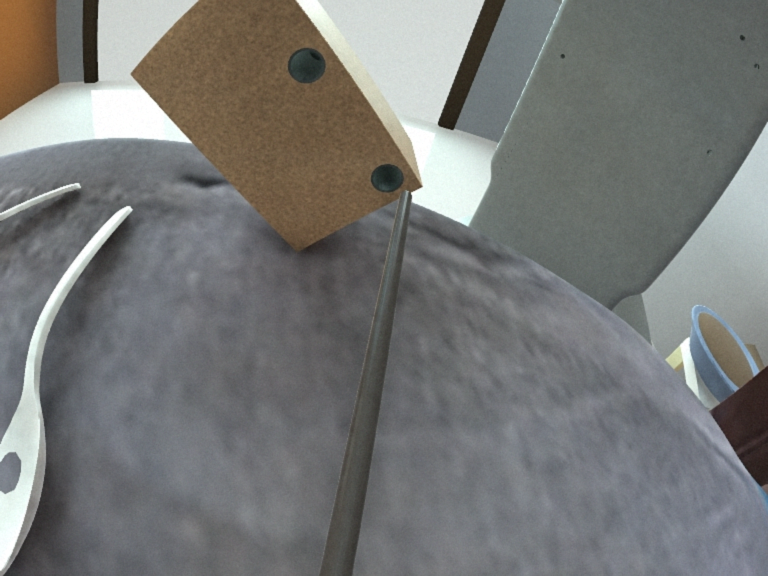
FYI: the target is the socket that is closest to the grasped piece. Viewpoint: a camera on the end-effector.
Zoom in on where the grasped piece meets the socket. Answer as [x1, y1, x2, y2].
[330, 130, 460, 260]
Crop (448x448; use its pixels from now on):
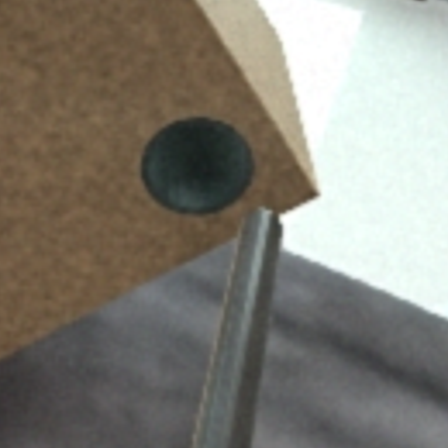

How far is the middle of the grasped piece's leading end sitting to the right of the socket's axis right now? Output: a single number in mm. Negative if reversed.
5.6

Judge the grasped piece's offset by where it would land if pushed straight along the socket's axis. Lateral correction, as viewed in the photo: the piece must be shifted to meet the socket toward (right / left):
Left

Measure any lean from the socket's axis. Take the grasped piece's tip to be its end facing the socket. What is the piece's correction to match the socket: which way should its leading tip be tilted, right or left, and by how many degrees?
Left, 10 degrees

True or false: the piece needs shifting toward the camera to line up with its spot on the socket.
False
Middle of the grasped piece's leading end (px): (262, 223)
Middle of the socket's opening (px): (197, 167)
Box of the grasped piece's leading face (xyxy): [241, 204, 284, 241]
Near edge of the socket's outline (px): (191, 125)
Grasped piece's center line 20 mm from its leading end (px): (239, 351)
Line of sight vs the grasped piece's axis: 31°
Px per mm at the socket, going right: 9.8
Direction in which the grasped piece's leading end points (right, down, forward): [0.14, -0.71, 0.69]
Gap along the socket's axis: 13.9 mm
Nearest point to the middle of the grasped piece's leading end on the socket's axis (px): (203, 239)
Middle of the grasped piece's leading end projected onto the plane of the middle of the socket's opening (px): (251, 152)
